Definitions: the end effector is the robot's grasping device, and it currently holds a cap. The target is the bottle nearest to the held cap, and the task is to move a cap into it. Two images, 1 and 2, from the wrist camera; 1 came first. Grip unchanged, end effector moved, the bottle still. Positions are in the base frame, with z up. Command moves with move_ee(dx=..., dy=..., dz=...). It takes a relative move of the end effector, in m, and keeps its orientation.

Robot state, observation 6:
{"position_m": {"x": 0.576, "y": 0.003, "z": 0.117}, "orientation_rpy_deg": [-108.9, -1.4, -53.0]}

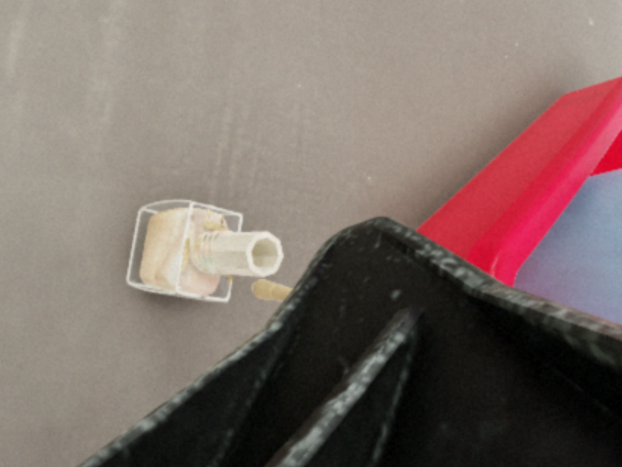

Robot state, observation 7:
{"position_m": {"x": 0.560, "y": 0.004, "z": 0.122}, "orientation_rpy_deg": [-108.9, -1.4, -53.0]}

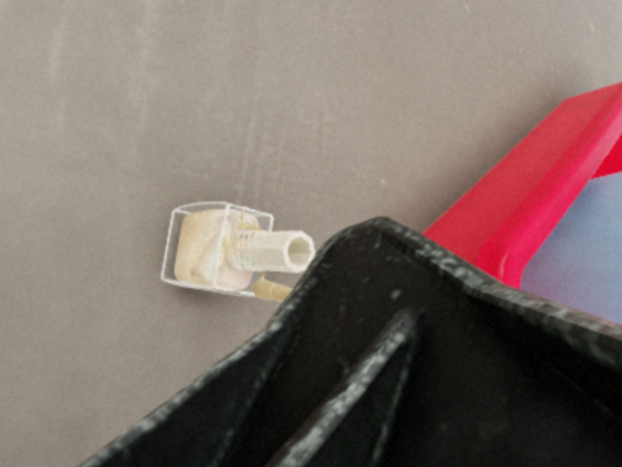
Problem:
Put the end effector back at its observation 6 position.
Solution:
move_ee(dx=0.016, dy=-0.001, dz=-0.005)
